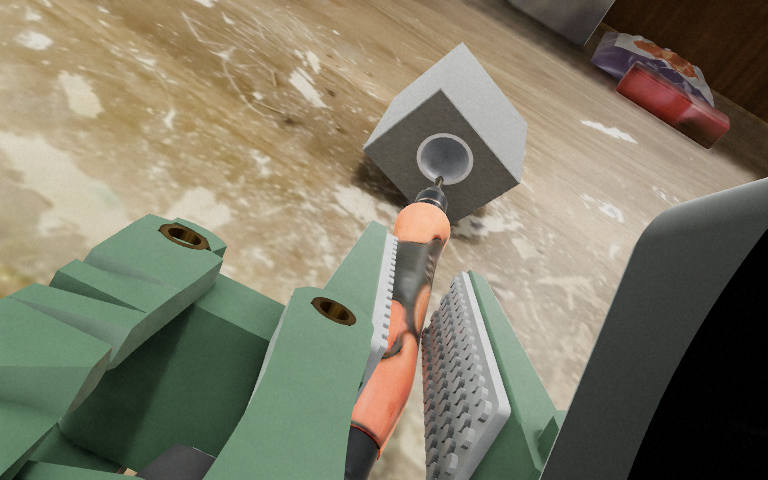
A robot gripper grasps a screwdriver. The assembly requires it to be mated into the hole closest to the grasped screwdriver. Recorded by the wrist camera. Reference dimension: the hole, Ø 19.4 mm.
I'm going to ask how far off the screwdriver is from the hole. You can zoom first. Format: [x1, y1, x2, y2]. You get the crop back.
[360, 70, 560, 270]
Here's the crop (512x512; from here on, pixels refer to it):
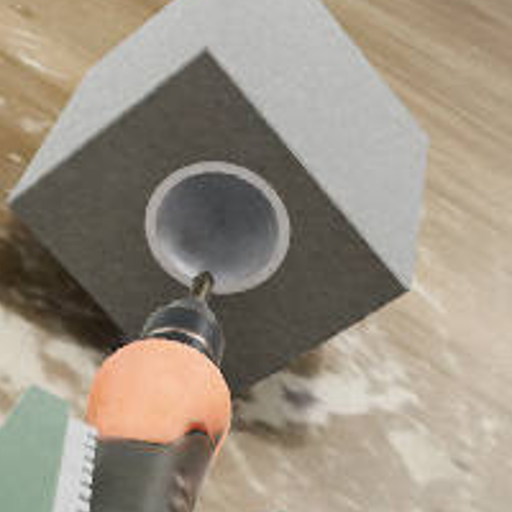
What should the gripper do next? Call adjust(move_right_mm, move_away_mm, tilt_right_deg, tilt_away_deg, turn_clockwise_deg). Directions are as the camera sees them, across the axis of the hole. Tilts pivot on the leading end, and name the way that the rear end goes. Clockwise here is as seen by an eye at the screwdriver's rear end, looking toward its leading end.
adjust(-0.8, 4.1, 0, -1, 0)
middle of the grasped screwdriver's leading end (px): (207, 272)
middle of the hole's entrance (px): (216, 229)
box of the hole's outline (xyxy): [155, 172, 278, 284]
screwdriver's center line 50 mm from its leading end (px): (132, 483)
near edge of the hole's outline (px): (235, 175)
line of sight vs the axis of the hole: 28 deg
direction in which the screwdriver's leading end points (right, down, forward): [0.25, -0.58, 0.78]
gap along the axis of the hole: 21 mm
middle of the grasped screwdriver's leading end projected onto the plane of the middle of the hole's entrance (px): (229, 208)
